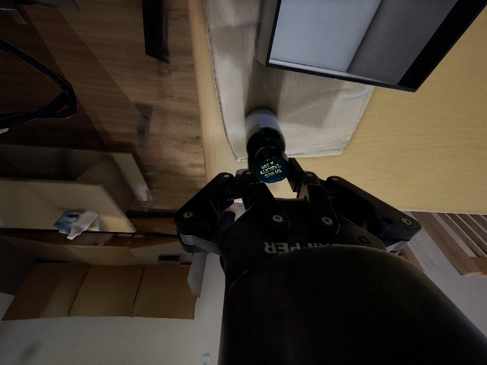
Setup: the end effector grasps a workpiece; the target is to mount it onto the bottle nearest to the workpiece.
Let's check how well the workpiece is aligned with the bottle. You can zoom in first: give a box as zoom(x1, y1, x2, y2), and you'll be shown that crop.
zoom(240, 120, 340, 220)
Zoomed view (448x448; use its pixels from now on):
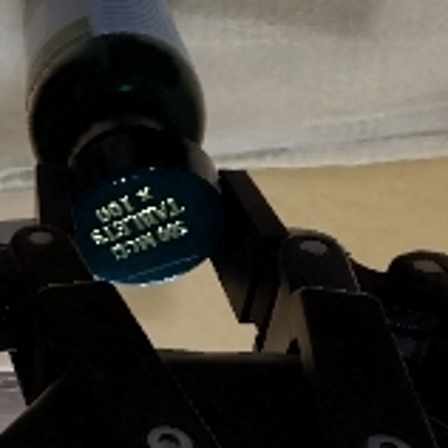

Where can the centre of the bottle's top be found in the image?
x=127, y=179

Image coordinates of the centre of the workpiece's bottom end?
x=137, y=194

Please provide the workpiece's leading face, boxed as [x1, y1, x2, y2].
[58, 129, 218, 249]

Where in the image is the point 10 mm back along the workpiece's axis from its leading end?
x=141, y=221

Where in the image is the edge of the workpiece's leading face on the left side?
x=60, y=210

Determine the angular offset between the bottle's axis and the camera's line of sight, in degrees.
35

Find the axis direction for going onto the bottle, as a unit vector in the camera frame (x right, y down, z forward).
[-0.01, -0.68, 0.73]

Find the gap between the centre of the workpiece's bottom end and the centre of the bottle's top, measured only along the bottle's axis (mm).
2.8

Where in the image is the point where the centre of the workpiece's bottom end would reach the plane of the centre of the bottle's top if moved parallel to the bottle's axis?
x=135, y=188

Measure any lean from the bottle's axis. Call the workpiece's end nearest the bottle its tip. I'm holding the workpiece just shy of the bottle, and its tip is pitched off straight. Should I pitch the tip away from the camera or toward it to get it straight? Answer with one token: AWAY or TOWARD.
AWAY

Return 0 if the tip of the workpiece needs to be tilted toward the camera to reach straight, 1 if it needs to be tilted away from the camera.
1

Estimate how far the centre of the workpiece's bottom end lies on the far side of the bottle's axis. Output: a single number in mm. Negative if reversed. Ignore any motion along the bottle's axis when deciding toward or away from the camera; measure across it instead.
3.4

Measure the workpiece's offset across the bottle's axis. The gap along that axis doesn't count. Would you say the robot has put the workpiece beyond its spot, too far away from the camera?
Yes

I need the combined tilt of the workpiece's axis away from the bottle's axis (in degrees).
6
